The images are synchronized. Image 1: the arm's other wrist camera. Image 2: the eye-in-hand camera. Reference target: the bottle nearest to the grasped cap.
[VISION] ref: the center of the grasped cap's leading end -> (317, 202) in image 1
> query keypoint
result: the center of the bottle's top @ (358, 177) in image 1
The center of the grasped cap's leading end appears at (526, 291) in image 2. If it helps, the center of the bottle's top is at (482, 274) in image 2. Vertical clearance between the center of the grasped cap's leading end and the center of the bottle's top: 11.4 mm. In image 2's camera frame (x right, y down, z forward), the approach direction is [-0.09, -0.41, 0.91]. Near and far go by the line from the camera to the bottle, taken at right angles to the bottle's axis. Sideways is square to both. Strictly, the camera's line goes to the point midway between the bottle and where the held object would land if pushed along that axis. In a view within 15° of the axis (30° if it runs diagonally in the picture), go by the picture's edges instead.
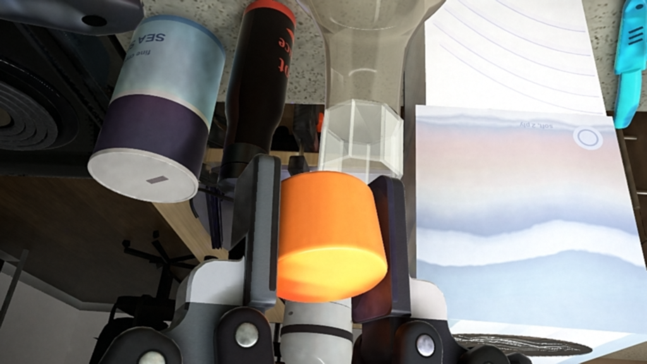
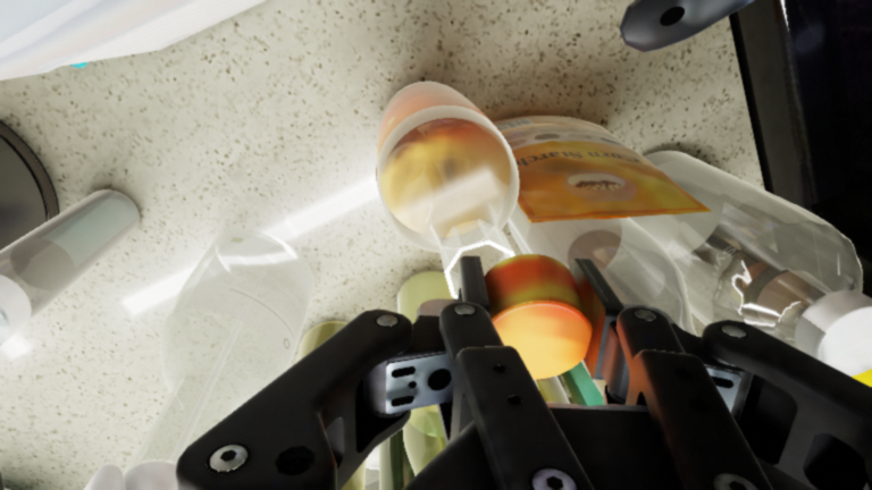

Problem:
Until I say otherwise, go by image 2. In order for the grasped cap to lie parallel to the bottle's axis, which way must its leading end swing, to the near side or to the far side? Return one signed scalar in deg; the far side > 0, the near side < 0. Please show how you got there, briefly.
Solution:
If it were straight, the grasped cap would be seen about 33° from end-on
It's seen about 41° from end-on
Its rear end leans 41 - 33 = 8° to the far side, so its leading end points to the near side
So: 8
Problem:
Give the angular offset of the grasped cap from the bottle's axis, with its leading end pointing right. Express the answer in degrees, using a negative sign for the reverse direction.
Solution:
10
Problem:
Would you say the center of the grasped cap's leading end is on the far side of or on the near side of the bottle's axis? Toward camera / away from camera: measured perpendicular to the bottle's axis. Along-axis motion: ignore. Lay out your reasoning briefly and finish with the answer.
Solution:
Image 2: leading end at (526, 291), bottle at (482, 274)
Image 1: leading end at (317, 202), bottle at (358, 177)
Let g be the gap along the axis, d the offset away from image 2's camera, and s the offset to the right in image 2
s ≈ 10.8 mm
In image 2 it looks 9.7 mm out along the axis: 0.49 g + 0.87 d - 0.06 s = 9.7
In image 1 it looks 7.5 mm out along the axis: 0.88 g - 0.47 d = 7.5
Solving: g = 11.4 mm, d = 5.5 mm
So: far side
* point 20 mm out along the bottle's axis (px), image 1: (355, 241)
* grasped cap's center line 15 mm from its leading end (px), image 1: (322, 251)
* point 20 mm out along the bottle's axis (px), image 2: (494, 305)
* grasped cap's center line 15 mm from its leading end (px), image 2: (532, 324)
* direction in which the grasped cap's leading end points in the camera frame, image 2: [0.02, -0.58, 0.82]
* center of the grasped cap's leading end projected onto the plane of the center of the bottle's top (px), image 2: (518, 274)
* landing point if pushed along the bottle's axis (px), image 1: (320, 166)
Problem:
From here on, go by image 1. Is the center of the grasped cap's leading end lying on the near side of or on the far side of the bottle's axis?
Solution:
near side
